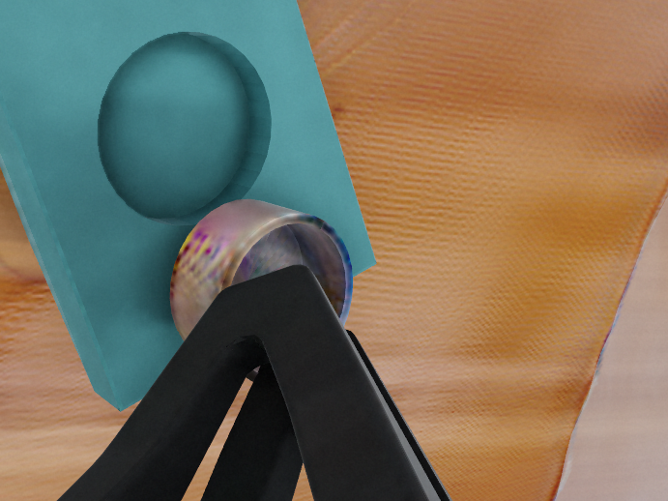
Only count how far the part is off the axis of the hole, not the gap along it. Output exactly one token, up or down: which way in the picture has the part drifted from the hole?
down

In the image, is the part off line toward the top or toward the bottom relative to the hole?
Toward the bottom

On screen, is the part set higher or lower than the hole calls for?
lower

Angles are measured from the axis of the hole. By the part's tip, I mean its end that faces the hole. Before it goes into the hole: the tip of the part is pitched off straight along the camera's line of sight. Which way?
Toward the lens

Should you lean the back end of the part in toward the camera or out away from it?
toward

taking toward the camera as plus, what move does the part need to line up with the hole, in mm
+12 mm

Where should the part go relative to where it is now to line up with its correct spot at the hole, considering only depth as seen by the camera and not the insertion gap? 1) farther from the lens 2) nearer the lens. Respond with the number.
2
